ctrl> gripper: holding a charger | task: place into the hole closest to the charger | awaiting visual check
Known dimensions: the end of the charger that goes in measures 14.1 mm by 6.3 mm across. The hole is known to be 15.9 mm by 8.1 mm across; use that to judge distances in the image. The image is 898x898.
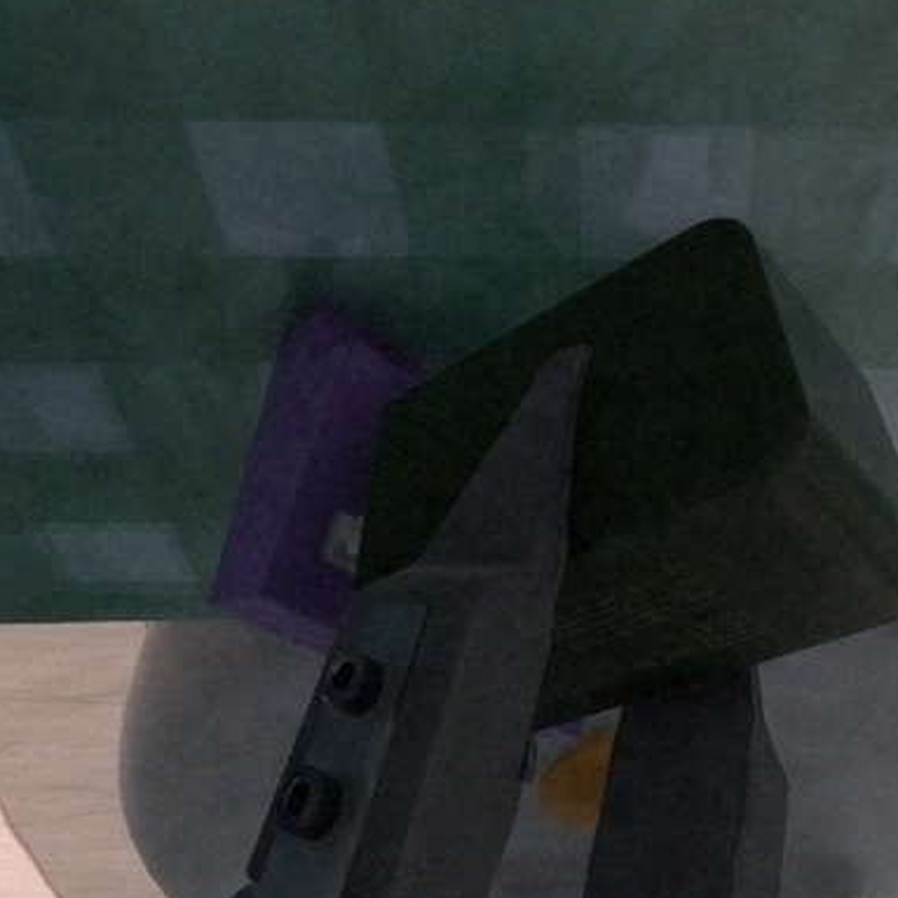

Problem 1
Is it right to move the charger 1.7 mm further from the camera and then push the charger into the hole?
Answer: Not yet. Swing the charger's back end 9 degrees toward the bottom of the picture and 12 degrees nearer to the camera, pivoting on its leading end. Then make that move, and guide it straight in.
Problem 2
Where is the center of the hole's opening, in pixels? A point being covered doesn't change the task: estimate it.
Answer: (371, 553)
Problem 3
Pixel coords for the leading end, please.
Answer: (378, 553)
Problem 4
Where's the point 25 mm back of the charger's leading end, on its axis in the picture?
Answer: (494, 499)
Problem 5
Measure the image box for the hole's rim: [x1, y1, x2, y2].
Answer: [326, 512, 411, 594]
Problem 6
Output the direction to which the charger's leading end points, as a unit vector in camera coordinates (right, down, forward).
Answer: [-0.78, 0.45, 0.43]
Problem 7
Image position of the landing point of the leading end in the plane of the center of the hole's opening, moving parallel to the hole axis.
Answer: (363, 557)
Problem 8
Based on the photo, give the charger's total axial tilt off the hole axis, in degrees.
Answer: 15
